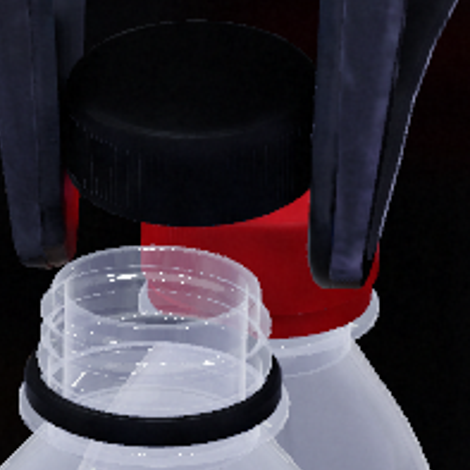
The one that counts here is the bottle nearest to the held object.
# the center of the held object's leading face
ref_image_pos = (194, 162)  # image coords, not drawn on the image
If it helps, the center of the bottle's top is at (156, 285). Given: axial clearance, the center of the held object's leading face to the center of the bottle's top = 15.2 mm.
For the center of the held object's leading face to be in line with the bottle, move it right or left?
Left
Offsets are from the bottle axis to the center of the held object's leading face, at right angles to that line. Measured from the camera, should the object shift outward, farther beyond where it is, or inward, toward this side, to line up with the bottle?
Inward
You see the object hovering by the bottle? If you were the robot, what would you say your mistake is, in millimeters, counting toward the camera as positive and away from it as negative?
-1.6 mm
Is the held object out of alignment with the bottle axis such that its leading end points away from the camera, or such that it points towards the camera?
Away
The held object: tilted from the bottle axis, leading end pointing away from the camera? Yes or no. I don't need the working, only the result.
Yes
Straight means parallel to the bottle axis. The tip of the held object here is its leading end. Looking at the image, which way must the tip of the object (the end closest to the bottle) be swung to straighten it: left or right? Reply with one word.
left
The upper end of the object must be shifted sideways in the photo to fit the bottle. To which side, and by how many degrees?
Right, 2°
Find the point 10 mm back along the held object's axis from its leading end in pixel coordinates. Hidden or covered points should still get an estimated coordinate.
(193, 87)
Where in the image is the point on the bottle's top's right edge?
(261, 287)
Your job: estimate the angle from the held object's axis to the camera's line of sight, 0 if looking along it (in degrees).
60 degrees
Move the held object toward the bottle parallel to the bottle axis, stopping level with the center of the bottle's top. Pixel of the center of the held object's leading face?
(192, 280)
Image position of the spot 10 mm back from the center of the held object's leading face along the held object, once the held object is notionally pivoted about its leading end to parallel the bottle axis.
(196, 82)
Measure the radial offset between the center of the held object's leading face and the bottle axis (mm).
4.5 mm
